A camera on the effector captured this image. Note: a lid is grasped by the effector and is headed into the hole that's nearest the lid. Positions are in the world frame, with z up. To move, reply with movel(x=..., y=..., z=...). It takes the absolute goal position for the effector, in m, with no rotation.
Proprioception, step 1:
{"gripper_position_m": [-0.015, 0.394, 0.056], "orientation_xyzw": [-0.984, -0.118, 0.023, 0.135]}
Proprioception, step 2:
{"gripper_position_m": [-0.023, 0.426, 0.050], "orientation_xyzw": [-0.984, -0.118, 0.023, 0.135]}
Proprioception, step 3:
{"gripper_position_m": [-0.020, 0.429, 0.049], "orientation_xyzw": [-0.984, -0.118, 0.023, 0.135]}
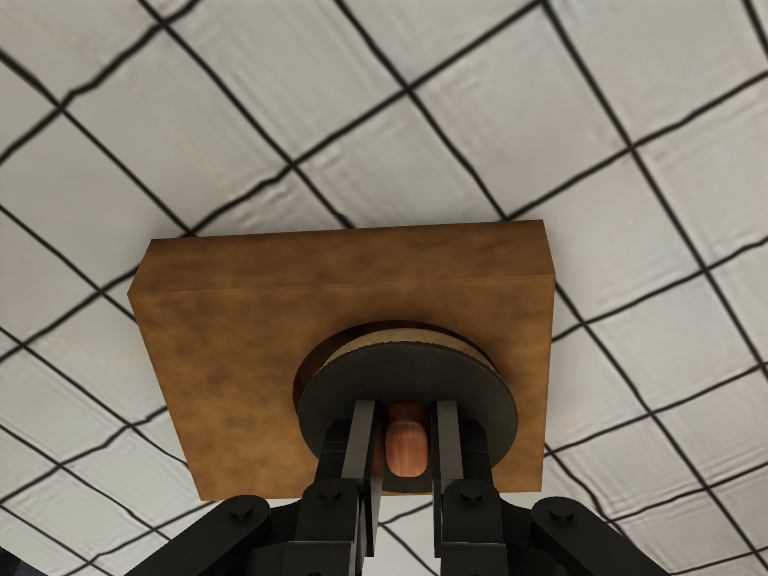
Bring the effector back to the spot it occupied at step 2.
movel(x=-0.023, y=0.426, z=0.050)
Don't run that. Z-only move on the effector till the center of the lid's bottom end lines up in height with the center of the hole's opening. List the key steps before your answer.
Now at [-0.020, 0.429, 0.049]
Move by [0.000, 0.000, -0.003]
x: -0.020 + 0.000 = -0.020
y: 0.429 + 0.000 = 0.429
z: 0.049 - 0.003 = 0.046
Answer: movel(x=-0.020, y=0.429, z=0.046)
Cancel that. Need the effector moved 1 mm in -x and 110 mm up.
movel(x=-0.021, y=0.429, z=0.159)
